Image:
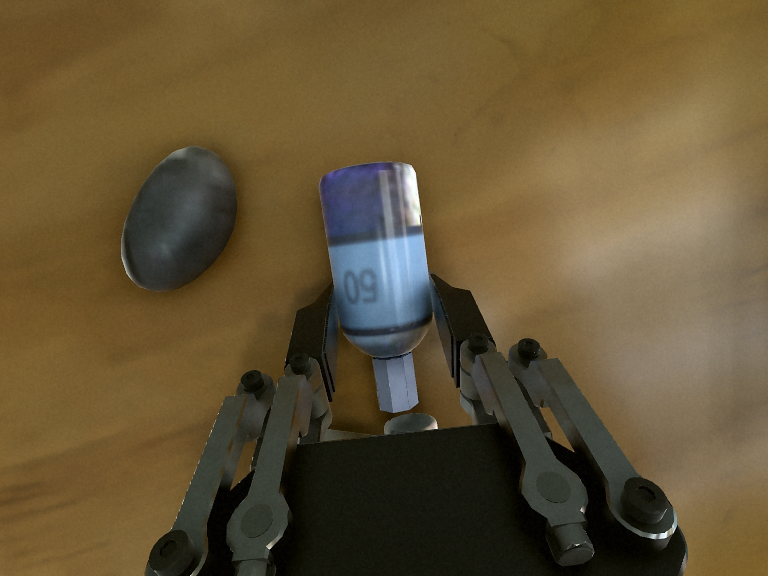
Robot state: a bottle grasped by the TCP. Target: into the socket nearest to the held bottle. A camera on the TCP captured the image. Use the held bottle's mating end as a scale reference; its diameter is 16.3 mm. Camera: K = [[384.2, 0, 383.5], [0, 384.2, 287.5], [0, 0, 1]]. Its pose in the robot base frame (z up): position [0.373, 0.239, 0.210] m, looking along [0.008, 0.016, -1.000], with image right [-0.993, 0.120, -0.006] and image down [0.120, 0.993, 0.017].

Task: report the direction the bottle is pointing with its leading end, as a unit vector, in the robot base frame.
[-0.02, 0.99, -0.12]

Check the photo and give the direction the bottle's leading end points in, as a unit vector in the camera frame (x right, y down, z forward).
[0.14, 0.98, 0.13]

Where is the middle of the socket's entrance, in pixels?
(409, 422)

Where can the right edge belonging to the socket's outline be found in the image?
(432, 419)

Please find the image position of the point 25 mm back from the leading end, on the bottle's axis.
(390, 346)

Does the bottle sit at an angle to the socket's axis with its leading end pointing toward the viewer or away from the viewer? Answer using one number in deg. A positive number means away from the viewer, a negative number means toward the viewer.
6

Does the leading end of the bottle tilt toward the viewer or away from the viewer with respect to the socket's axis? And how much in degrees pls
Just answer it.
6° away

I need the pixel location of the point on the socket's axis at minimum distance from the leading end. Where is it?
(407, 404)

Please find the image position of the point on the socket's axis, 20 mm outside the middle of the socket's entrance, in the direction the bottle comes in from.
(403, 375)

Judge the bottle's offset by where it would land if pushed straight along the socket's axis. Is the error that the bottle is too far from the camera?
Yes

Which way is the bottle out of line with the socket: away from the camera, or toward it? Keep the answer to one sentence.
It is out of line away from the camera.

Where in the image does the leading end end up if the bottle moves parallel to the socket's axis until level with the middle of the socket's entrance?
(400, 420)

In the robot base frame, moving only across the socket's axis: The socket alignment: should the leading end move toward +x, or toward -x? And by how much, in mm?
3.9 mm -x
